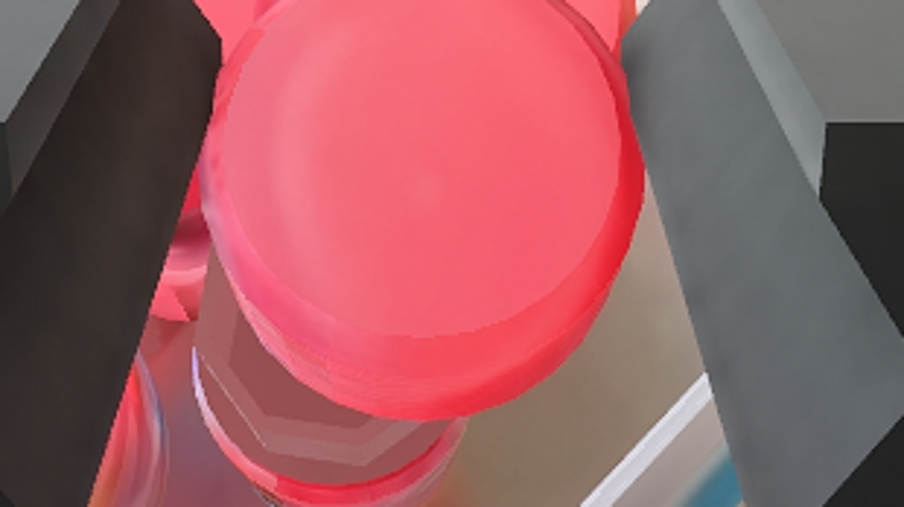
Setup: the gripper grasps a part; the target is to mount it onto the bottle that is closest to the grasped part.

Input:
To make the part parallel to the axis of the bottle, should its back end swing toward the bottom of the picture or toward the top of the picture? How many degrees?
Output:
Down, 3°
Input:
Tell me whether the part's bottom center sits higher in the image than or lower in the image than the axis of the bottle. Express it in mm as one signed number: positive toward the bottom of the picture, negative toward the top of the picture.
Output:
-2.1
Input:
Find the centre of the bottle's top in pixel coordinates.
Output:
(329,311)
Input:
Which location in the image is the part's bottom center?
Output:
(421,226)
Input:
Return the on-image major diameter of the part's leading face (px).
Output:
393 px
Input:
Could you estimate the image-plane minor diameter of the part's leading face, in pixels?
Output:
376 px
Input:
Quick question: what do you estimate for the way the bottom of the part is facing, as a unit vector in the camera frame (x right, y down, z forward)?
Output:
[0.02, 0.24, 0.97]
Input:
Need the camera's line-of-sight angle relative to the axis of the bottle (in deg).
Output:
11°
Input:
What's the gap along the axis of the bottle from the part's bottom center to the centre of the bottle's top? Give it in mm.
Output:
Can't tell exactly from nearly end-on: about 13 to 29 mm. A side view would settle it.
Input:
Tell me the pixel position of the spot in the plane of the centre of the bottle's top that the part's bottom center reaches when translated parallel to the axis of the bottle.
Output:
(415,287)
